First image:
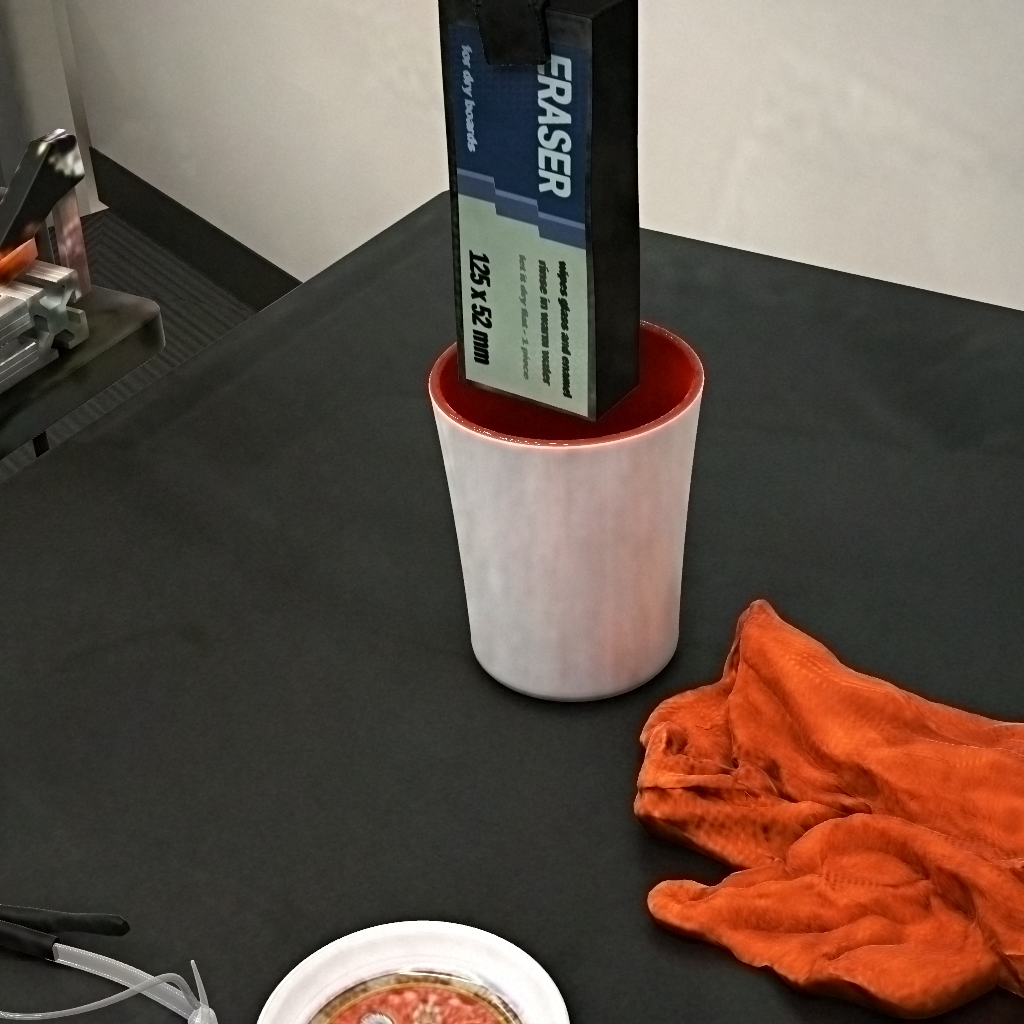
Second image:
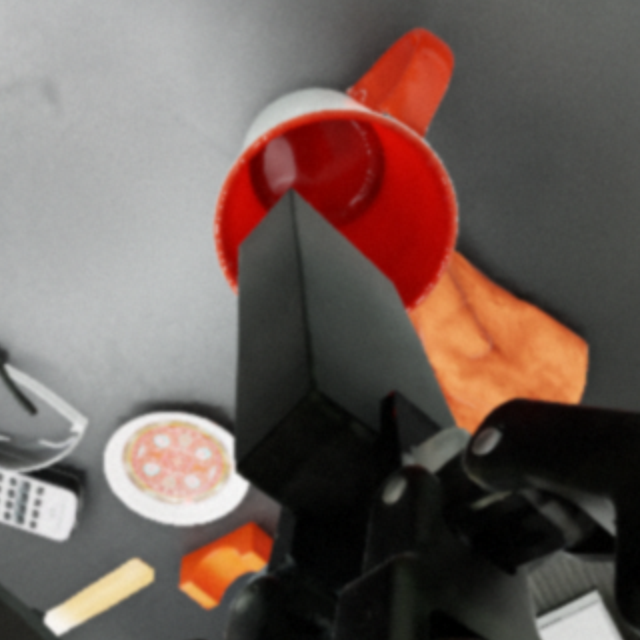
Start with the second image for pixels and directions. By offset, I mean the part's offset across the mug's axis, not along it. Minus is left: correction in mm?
10 mm
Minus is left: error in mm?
-10 mm
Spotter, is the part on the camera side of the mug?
No
